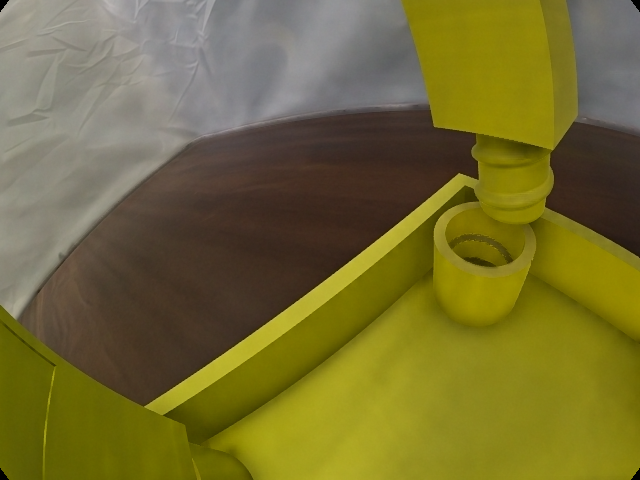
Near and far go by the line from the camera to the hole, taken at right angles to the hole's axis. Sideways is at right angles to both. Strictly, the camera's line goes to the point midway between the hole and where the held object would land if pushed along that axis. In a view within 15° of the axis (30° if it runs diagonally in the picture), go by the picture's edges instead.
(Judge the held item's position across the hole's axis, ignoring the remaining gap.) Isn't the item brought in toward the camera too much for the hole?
No
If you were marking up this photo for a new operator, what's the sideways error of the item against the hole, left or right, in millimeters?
Right, 6 mm
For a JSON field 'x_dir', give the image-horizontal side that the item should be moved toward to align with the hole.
left
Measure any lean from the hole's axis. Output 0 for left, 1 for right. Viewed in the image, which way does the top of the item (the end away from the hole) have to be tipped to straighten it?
1
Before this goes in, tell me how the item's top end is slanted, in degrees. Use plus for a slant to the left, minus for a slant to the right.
+4.5°
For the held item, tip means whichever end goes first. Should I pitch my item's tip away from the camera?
Yes.
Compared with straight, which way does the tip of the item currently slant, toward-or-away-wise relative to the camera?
Toward the camera
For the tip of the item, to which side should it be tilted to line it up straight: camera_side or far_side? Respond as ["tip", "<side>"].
["tip", "far_side"]
